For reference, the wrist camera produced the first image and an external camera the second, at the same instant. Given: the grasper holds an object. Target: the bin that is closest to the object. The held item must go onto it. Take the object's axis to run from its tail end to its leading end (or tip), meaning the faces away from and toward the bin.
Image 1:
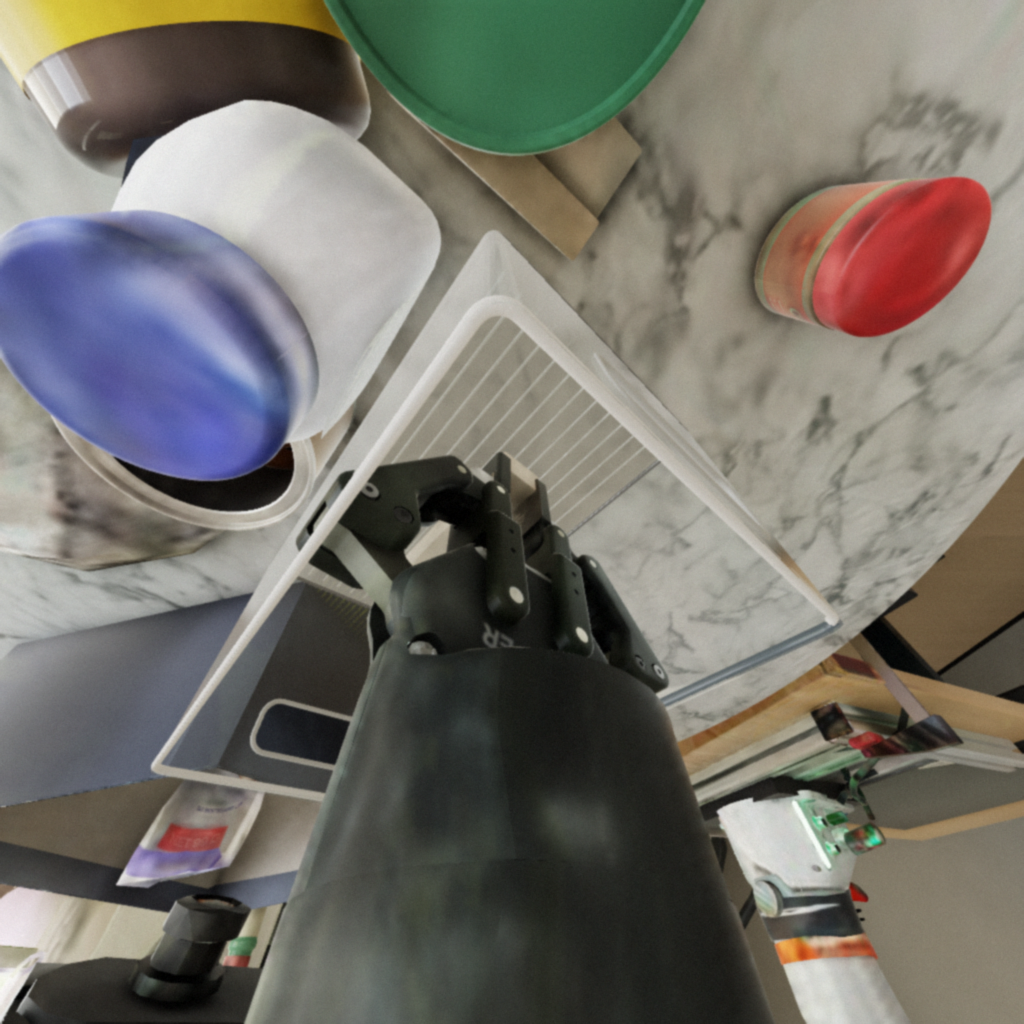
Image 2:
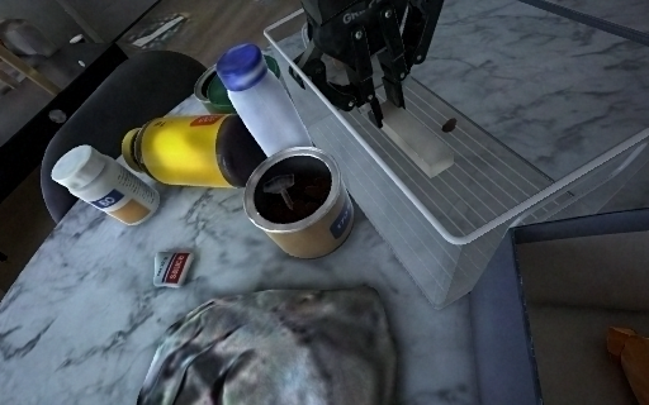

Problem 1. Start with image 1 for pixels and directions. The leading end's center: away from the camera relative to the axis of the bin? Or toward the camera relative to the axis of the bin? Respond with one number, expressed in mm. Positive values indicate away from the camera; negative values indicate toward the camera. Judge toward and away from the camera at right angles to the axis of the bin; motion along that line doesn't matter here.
-8

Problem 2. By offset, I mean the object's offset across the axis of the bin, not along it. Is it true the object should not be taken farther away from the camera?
No

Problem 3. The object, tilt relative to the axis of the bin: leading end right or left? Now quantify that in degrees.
Right, 3 degrees

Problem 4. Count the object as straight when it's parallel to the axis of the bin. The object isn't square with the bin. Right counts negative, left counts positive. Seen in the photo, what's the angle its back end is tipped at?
3°

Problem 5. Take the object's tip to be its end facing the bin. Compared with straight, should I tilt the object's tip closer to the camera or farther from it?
Closer to the camera.

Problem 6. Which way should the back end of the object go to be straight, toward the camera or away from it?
Away from the camera, by 4°.
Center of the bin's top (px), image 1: [458, 507]
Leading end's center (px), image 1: [467, 519]
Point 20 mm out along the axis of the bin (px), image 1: [456, 528]
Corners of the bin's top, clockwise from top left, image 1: [491, 222], [695, 433], [442, 638], [266, 567]
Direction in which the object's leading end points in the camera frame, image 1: [0.00, -0.57, 0.82]
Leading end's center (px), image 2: [410, 141]
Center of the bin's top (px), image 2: [415, 160]
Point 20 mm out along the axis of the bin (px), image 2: [415, 147]
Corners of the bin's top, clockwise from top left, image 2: [303, 128], [403, 70], [598, 212], [436, 312]
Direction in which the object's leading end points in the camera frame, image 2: [0.35, 0.49, 0.80]
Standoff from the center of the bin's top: 19 mm
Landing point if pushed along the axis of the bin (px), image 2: [410, 154]
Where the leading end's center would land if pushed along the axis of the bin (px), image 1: [468, 498]

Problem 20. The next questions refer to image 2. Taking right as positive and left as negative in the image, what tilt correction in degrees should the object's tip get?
-5°

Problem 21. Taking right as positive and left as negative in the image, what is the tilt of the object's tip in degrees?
5°

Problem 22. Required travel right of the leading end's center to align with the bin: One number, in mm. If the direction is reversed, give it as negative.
5
